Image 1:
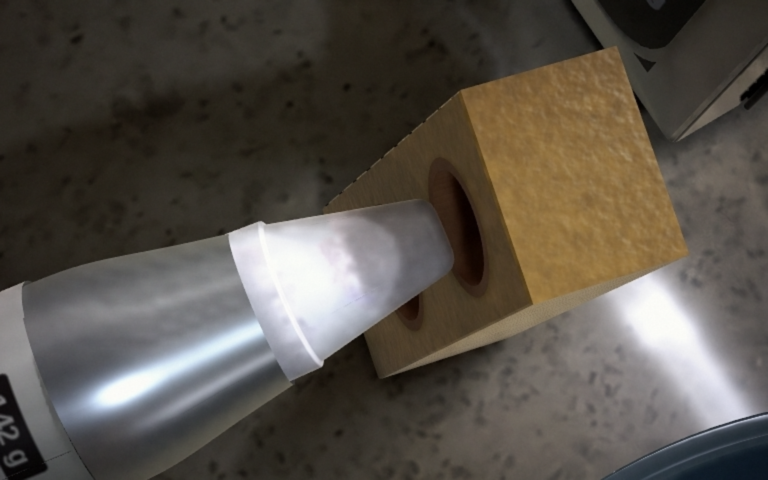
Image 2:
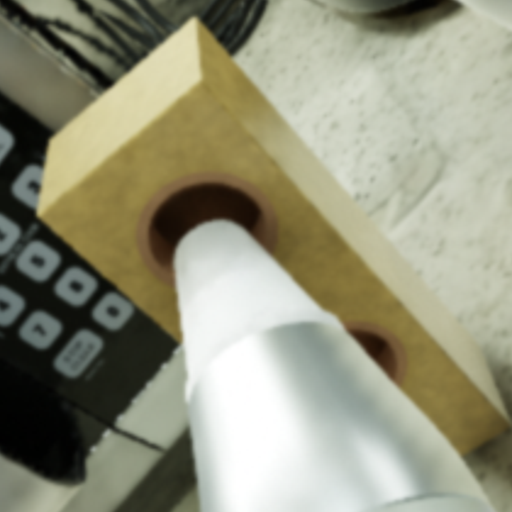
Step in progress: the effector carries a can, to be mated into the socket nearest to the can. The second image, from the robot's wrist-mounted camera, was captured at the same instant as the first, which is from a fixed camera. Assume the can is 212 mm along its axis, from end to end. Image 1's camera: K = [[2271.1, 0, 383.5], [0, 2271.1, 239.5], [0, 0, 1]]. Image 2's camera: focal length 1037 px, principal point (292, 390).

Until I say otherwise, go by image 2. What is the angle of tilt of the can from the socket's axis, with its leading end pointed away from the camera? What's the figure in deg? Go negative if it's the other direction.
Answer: -14
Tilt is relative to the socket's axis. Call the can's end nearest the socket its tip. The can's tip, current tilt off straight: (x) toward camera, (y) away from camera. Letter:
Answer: x
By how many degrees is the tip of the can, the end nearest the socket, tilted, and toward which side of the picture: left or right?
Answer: 15° to the left
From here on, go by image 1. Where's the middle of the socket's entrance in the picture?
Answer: (458, 227)
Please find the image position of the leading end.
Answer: (444, 231)
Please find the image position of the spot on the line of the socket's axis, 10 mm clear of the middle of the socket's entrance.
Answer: (418, 239)
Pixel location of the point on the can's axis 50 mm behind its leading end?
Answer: (242, 314)
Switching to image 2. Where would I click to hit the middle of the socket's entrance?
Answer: (207, 235)
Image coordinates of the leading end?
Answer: (208, 243)
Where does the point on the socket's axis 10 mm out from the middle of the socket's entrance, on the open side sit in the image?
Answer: (209, 257)
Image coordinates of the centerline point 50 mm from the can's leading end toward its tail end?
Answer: (284, 408)
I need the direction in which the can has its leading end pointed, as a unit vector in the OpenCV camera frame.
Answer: [-0.35, -0.75, 0.56]
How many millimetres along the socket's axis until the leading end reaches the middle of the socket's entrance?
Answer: 3 mm
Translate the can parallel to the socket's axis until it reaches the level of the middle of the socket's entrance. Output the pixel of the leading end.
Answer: (208, 236)
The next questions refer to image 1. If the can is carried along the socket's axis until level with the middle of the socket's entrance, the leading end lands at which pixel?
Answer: (457, 227)
